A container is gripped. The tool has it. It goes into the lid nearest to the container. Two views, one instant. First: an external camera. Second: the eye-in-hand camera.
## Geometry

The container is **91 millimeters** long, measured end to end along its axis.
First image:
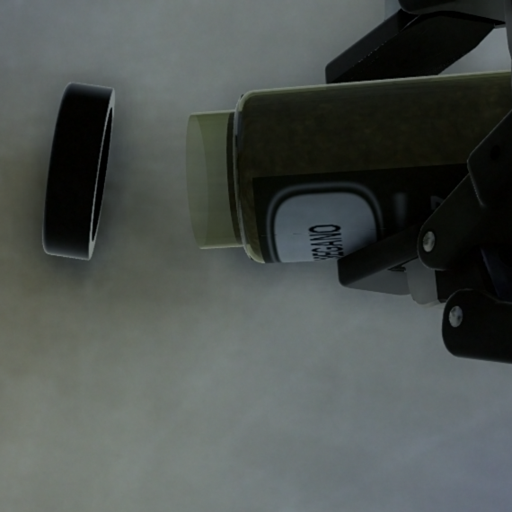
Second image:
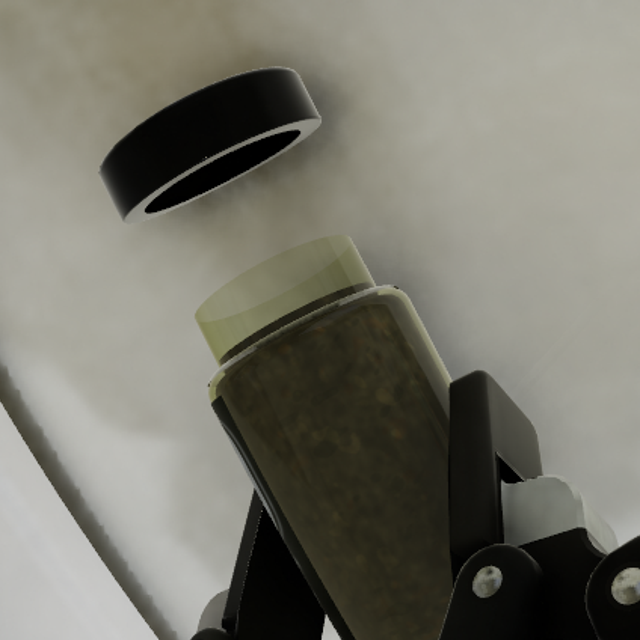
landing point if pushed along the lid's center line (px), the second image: (217, 171)
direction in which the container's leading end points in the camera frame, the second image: [-0.46, -0.89, -0.03]
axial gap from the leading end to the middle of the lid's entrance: 24 mm
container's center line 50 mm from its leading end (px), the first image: (396, 167)
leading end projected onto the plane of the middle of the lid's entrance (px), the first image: (102, 167)
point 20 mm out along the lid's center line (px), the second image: (267, 258)
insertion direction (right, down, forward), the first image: [-0.99, -0.14, 0.01]
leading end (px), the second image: (273, 280)
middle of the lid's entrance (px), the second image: (222, 171)
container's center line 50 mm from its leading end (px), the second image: (390, 503)
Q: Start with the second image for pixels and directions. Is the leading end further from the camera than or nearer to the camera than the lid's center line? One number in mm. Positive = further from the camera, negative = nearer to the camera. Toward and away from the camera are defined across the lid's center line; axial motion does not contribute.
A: -3
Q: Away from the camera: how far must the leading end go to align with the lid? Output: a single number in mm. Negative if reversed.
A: 3
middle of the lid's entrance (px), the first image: (102, 174)
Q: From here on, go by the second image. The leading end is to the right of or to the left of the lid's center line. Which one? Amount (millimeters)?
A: left, 1 mm
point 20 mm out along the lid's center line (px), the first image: (179, 185)
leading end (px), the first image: (197, 181)
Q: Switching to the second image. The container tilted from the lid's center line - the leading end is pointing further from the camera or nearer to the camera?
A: further
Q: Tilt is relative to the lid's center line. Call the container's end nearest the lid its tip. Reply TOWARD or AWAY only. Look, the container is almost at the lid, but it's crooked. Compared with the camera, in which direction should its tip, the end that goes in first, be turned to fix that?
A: TOWARD
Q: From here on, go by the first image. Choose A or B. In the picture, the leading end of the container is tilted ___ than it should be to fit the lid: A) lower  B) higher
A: A
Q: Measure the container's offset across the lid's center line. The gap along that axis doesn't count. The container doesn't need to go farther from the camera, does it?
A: Yes, it does.
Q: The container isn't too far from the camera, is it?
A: No, it isn't.
